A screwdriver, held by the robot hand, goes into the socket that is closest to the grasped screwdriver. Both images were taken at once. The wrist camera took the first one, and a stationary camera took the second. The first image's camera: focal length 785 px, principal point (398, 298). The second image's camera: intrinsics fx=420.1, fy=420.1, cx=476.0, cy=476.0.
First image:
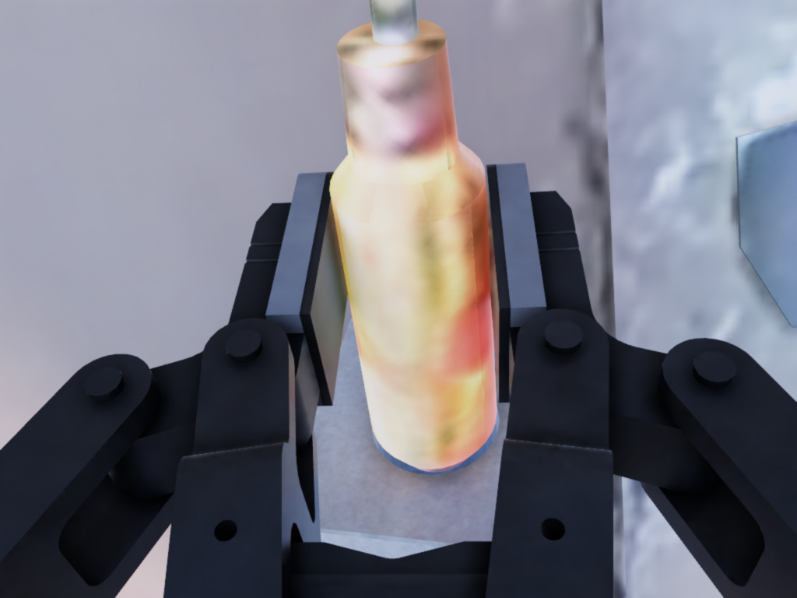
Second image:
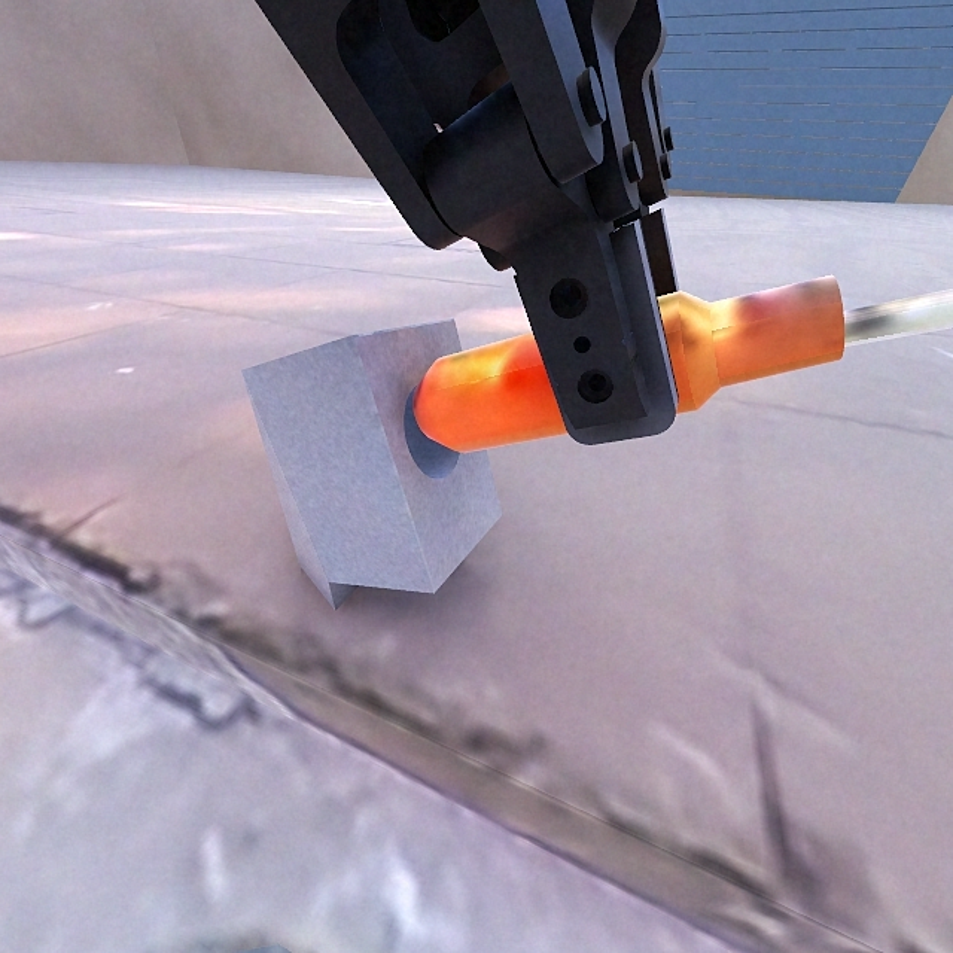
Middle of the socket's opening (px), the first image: (435, 420)
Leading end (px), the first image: (436, 438)
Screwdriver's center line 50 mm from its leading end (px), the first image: (419, 275)
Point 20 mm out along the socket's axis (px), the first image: (426, 361)
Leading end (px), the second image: (431, 410)
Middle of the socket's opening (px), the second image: (435, 430)
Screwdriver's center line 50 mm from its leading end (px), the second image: (590, 376)
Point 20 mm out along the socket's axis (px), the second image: (489, 423)
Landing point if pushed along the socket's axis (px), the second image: (426, 411)
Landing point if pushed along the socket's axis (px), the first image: (437, 444)

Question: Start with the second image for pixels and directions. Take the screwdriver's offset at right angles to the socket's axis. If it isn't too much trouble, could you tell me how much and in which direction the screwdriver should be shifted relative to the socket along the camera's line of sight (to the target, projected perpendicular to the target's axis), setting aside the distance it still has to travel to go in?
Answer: 3.0 mm away from the camera

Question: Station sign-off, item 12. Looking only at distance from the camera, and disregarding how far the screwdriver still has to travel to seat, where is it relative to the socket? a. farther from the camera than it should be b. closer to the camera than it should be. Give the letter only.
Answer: b

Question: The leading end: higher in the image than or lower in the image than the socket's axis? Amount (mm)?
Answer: Higher, 6.4 mm

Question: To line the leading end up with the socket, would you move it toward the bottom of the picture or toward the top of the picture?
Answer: Down

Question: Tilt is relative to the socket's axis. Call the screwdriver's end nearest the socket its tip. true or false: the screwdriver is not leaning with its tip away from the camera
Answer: false

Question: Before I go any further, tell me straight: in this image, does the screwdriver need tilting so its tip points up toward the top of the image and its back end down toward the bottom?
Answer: Yes

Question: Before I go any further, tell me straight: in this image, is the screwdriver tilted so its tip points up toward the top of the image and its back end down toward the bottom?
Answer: No
